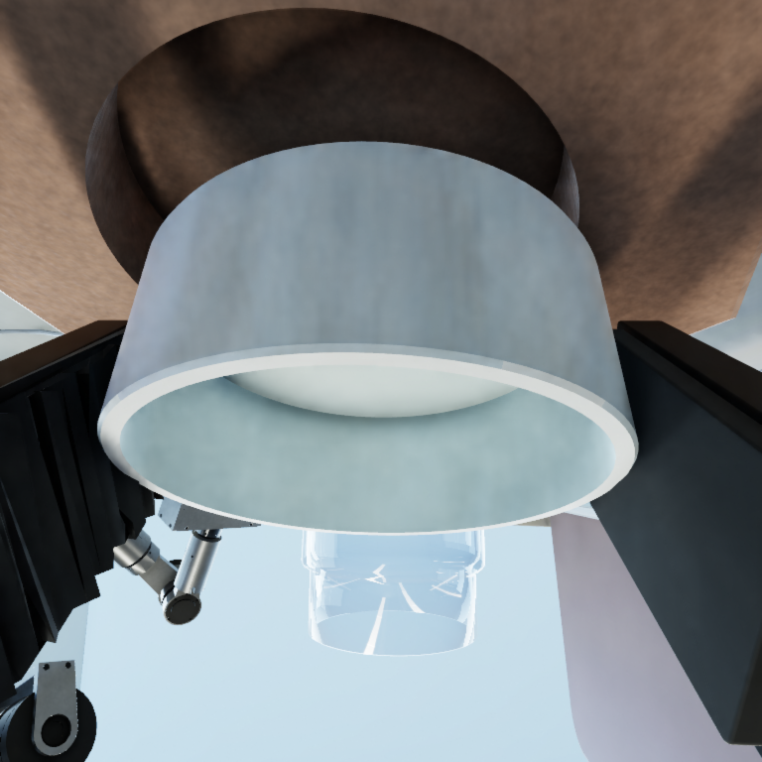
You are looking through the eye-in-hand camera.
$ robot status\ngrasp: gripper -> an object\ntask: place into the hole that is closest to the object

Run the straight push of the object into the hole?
Not yet. Move the object 6.4 mm to the left and 6.4 mm nearer to the camera. Then guide it straight in.

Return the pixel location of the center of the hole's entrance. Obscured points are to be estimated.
[337, 254]

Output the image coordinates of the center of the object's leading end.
[373, 316]

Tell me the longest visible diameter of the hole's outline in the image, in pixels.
497 px

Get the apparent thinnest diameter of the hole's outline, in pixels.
355 px

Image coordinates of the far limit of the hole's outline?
[335, 368]

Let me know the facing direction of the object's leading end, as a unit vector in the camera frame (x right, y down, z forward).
[0.03, -0.88, 0.47]

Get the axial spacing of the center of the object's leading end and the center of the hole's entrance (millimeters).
6.7 mm

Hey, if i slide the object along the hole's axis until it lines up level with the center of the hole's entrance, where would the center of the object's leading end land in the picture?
[374, 283]

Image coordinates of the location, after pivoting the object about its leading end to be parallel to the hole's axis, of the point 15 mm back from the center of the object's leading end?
[369, 399]

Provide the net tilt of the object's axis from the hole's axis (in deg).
1 deg
